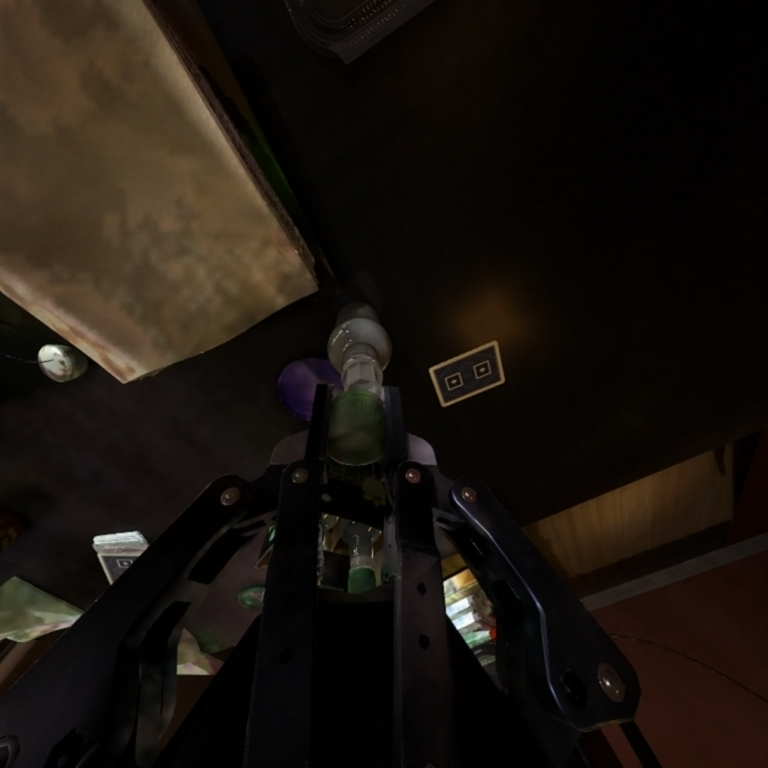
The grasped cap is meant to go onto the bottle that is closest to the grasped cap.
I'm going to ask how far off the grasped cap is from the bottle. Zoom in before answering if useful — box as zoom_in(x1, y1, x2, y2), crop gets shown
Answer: zoom_in(300, 360, 420, 480)
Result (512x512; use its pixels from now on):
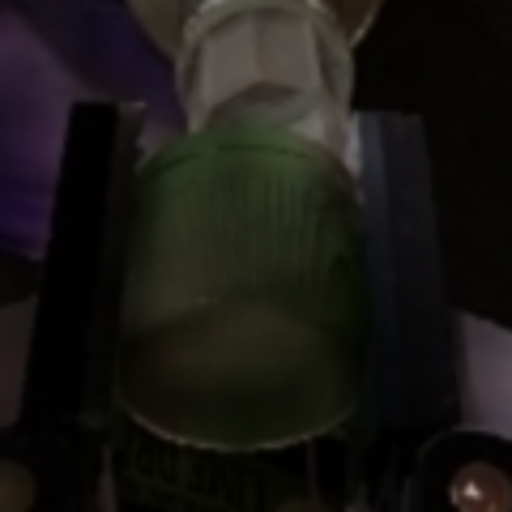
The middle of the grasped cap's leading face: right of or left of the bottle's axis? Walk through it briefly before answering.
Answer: Leading end at [245, 205], bottle at [270, 145]
Gap along the axis ≈ 12.9 mm
Pushed straight on, it lands at [243, 147]
Its miss has a component of 26.8 px left
Scale that way ≈ 8.31 px/mm
Offset = 26.8 / 8.31 = 3.2 mm
So: left
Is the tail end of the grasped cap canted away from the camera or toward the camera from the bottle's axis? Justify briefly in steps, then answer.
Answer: If it were straight, the grasped cap would be seen about 33° from end-on
It's seen about 47° from end-on
Its tail end leans 47 - 33 = 14° away from the camera, so its leading end points toward the camera
So: away
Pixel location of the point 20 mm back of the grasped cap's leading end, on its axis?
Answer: [244, 359]
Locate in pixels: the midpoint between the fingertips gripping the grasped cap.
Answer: [246, 162]
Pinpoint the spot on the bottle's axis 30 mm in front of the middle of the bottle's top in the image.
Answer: [282, 299]
